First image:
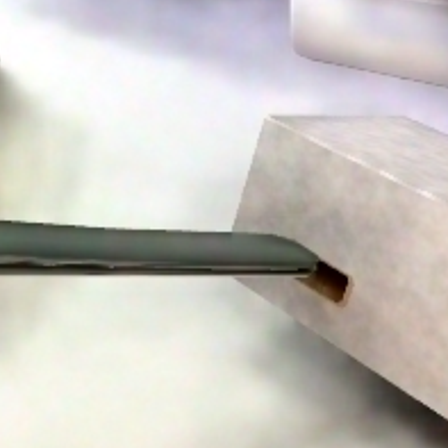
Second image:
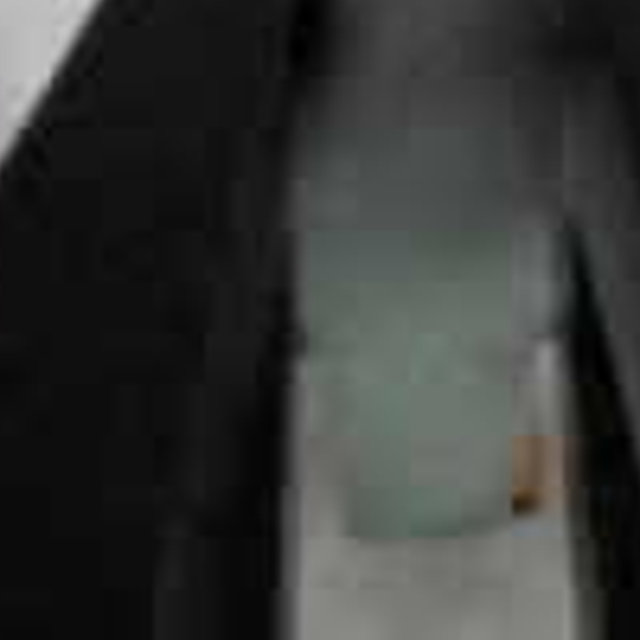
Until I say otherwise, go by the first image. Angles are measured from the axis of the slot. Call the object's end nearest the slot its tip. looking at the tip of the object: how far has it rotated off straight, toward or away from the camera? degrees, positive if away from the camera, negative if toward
-12°

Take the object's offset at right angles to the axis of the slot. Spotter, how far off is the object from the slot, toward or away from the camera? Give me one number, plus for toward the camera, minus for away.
+1.7 mm

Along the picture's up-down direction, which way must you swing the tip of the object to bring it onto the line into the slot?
Upward

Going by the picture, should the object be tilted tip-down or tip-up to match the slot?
tip-up

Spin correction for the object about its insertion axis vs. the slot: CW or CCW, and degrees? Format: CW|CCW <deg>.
CW 4

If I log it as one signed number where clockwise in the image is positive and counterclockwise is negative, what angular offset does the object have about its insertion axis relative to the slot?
-4°

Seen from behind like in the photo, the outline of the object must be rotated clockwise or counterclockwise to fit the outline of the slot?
clockwise

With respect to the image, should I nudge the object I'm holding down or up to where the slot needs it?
down

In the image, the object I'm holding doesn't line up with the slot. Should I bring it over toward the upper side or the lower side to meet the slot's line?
lower
